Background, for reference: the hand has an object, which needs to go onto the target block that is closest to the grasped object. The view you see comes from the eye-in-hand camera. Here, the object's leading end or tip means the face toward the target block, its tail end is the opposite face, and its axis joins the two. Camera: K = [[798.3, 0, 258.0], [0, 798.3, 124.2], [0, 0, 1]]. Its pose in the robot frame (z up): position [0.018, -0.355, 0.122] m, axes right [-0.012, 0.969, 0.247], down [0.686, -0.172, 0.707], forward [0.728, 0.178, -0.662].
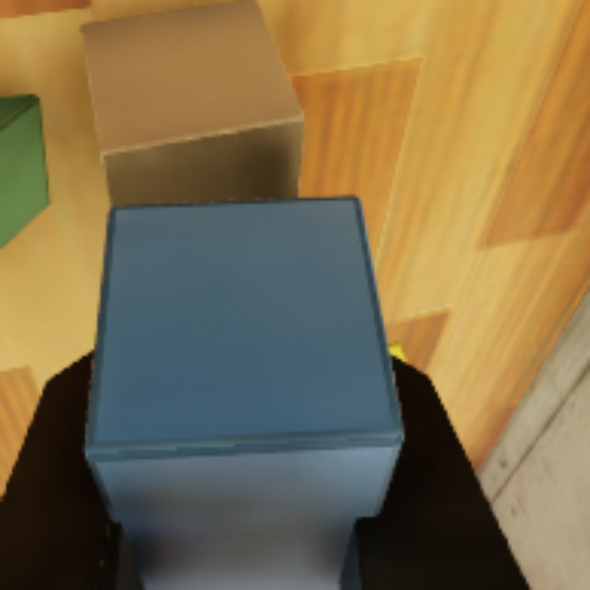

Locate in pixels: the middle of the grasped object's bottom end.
(239, 331)

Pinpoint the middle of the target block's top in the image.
(209, 201)

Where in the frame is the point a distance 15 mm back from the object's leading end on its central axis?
(244, 437)

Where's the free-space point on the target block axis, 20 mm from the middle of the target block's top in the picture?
(239, 315)

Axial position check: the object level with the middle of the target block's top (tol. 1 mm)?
No

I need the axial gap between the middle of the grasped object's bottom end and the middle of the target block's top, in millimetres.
20.1

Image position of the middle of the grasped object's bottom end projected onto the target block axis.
(239, 315)

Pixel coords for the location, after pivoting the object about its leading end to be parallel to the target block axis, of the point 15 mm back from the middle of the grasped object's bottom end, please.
(266, 434)

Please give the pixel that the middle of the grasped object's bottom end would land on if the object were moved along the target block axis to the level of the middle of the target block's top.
(210, 218)

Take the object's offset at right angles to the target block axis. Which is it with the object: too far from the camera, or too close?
Too far from the camera, 4.3 mm.

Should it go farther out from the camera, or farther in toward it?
Farther in toward the camera, 4.3 mm.

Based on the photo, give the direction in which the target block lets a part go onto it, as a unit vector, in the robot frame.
[0.00, 0.00, -1.00]

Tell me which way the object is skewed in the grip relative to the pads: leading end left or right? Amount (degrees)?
0 degrees

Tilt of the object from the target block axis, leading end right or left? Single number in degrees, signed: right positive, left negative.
11

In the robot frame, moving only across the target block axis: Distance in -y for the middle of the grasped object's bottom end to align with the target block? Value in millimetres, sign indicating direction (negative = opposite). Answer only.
0.0

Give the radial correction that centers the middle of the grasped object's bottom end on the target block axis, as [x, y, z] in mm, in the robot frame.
[-4.3, 0.0, 0.0]

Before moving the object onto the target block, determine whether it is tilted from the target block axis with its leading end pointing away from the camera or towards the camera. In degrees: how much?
2 degrees away

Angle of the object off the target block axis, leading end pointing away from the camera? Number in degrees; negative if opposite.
2

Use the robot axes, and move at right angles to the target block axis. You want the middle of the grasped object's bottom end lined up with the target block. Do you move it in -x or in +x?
-x

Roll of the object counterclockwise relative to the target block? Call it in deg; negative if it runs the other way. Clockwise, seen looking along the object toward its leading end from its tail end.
1
